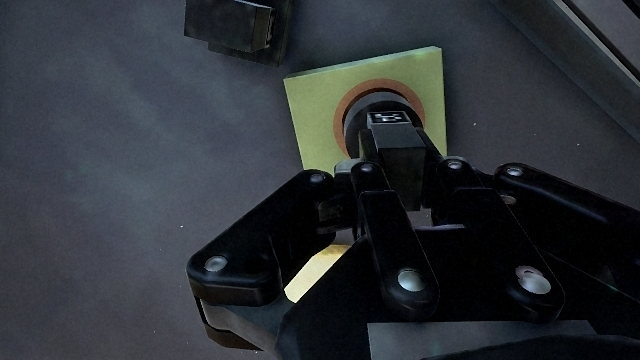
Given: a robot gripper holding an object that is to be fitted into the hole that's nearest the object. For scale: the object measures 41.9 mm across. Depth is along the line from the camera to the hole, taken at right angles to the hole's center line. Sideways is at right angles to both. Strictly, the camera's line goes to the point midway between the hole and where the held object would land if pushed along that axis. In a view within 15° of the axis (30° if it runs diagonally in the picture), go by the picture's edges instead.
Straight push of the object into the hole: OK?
No. Swing the object's tail end 3° towards the camera, pivoting on its leading end. Then guide it straight in.
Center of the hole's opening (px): (378, 125)
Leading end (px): (380, 127)
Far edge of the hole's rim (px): (389, 158)
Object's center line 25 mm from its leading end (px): (386, 143)
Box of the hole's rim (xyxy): [341, 87, 416, 160]
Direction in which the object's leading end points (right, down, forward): [0.03, -0.46, 0.89]
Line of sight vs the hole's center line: 17°
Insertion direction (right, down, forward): [0.06, -0.42, 0.91]
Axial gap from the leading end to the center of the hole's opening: 6.4 mm
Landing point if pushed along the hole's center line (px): (379, 124)
